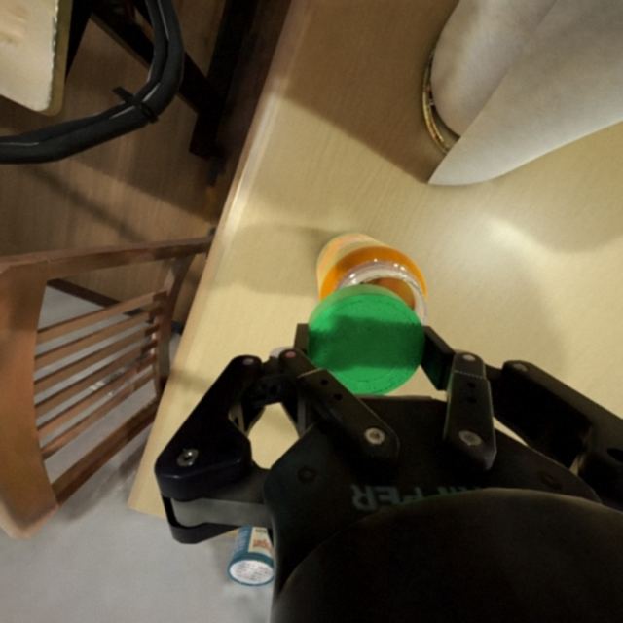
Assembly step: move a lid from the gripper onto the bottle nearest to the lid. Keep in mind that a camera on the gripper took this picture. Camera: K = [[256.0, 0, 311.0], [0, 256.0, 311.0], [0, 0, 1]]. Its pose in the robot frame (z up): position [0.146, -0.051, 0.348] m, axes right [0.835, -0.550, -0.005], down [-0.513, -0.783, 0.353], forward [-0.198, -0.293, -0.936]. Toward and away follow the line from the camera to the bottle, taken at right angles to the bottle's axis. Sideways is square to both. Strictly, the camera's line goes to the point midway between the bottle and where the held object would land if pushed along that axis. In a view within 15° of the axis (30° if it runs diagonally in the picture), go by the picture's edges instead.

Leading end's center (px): [359, 336]
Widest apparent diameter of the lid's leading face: 110 px
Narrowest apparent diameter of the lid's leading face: 96 px
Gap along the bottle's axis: 18.3 mm
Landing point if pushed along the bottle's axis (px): [355, 325]
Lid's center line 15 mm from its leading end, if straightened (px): [364, 348]
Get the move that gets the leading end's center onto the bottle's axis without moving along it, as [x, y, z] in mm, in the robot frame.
[19.5, -5.6, 0.0]
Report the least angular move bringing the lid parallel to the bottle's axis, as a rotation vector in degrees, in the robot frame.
[-1, 0, 0]
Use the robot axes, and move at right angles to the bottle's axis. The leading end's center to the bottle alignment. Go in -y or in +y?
-y
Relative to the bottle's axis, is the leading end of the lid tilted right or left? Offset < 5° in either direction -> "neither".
neither
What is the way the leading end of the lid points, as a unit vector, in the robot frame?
[0.00, 0.02, -1.00]
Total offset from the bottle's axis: 20.3 mm
